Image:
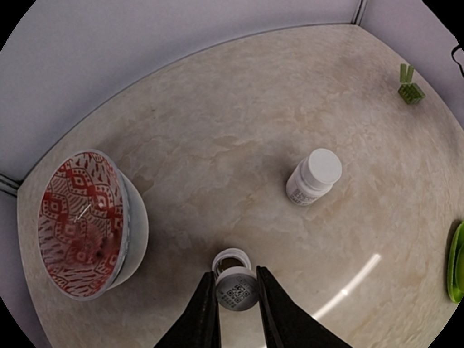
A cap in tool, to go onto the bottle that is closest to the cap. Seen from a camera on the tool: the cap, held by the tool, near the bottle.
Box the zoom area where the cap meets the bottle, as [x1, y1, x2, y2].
[190, 230, 290, 330]
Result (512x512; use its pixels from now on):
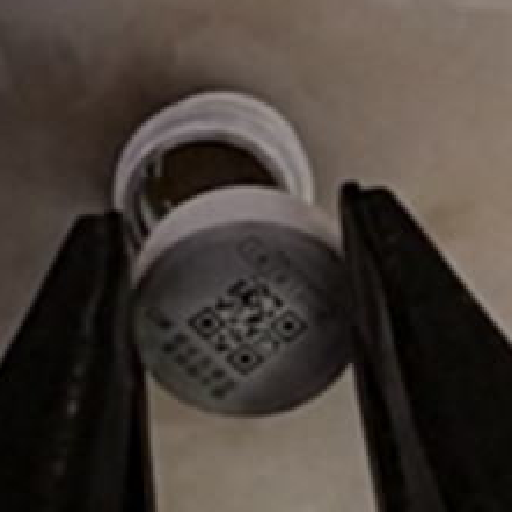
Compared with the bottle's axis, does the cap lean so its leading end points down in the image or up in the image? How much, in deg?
Up, 9°
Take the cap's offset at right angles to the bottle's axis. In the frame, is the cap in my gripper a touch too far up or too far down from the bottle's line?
down
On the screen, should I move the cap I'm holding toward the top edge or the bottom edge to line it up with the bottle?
top
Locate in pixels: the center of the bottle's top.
(206, 212)
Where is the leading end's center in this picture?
(245, 286)
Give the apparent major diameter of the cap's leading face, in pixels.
221 px
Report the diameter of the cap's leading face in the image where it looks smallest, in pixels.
191 px
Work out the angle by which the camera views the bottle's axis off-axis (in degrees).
10°
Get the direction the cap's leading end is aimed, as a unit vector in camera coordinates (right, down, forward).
[0.01, 0.22, 0.98]
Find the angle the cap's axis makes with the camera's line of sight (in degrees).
23°
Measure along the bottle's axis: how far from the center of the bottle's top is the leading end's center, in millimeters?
Hard to tell from nearly end-on: about 5 to 18 mm. A look from the side would settle it.
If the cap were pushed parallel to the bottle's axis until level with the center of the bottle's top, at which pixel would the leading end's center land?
(247, 269)
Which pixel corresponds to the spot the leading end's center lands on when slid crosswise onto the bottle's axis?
(202, 224)
